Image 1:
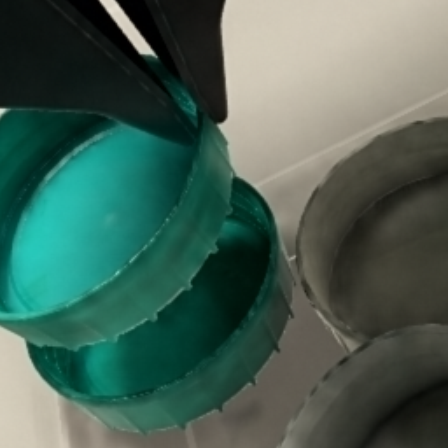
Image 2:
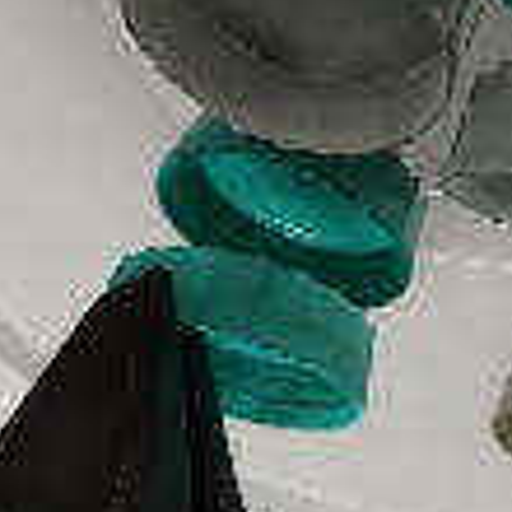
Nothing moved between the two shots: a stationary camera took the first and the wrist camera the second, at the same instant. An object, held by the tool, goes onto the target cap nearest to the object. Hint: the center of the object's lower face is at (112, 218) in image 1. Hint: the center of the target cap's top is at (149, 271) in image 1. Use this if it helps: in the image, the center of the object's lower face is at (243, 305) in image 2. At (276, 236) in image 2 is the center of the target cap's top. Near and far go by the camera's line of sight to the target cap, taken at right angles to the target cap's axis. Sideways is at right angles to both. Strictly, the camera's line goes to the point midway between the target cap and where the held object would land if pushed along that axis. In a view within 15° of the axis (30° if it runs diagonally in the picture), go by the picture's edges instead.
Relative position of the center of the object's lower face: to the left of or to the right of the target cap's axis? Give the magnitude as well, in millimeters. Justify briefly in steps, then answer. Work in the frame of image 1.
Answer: Leading end at (112, 218), target cap at (149, 271)
Gap along the axis ≈ 12.6 mm
Pushed straight on, it lands at (148, 270)
Its miss has a component of 0.3 px to the left
Scale that way ≈ 6.88 px/mm
Offset = 0.3 / 6.88 = 0.0 mm
So: 0.0 mm
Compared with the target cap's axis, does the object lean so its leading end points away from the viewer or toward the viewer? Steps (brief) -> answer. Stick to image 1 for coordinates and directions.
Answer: If it were straight, the object would be seen about 50° from end-on
It's seen about 46° from end-on
Its rear end leans 50 - 46 = 4° toward the viewer, so its leading end points away from the viewer
So: away
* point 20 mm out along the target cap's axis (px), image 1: (89, 184)
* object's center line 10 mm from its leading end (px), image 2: (225, 367)
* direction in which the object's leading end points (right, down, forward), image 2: [0.29, -0.89, 0.35]
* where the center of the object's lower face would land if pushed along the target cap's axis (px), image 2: (275, 236)
